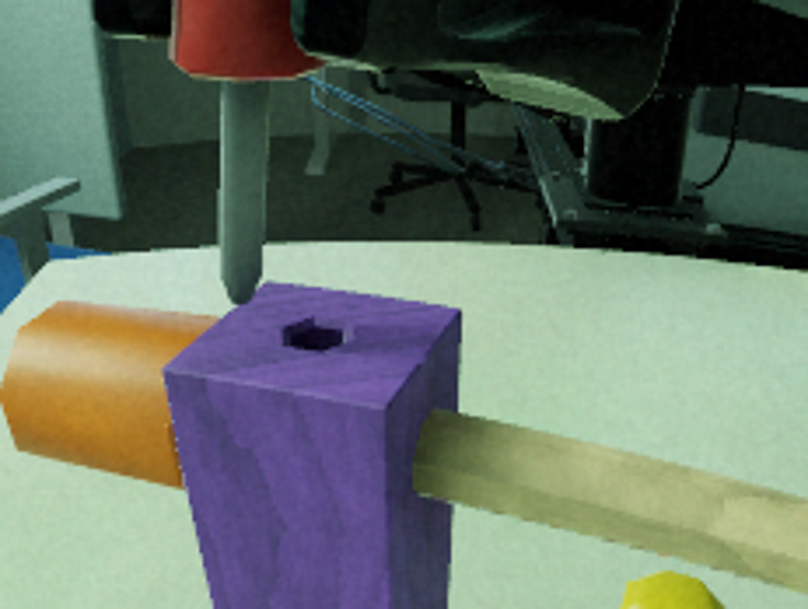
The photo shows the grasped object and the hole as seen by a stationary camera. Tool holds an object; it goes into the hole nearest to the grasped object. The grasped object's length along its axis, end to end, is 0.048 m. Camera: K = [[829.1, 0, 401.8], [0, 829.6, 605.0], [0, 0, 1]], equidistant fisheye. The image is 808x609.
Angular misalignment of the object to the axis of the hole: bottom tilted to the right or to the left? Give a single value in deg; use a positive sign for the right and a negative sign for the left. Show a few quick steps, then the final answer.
Bottom at (240, 301)
30 mm back along its center line: (251, 5)
If it were straight, that would be at (211, 6)
The difference has a component of 39.9 px to the right
At about 11.68 px/mm, that's 39.9 / 11.68 = 3.4 mm
Its upper end leans asin(3.4 / 30) = 7° that way, so its bottom points to the left
=> -7
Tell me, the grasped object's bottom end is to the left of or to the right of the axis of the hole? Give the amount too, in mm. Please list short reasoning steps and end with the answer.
Bottom at (240, 301), hole at (317, 333)
Gap along the axis ≈ 3.5 mm
Pushed straight in, it lands at (243, 332)
Its miss has a component of 73.4 px to the left
Scale that way ≈ 9.79 px/mm
Offset = 73.4 / 9.79 = 7.5 mm
=> 7.5 mm left
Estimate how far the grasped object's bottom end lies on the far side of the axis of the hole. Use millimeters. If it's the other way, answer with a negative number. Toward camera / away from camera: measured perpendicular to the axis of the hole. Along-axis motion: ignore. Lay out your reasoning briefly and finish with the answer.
Bottom at (240, 301), hole at (317, 333)
Gap along the axis ≈ 3.5 mm
Pushed straight in, it lands at (243, 332)
Its miss has a component of 9.1 px further from the camera
Scale that way ≈ 4.32 px/mm
Offset = 9.1 / 4.32 = 2.1 mm
=> 2.1
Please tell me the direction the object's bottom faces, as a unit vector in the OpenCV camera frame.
[-0.12, 0.68, 0.73]
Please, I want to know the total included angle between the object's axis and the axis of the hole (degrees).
7
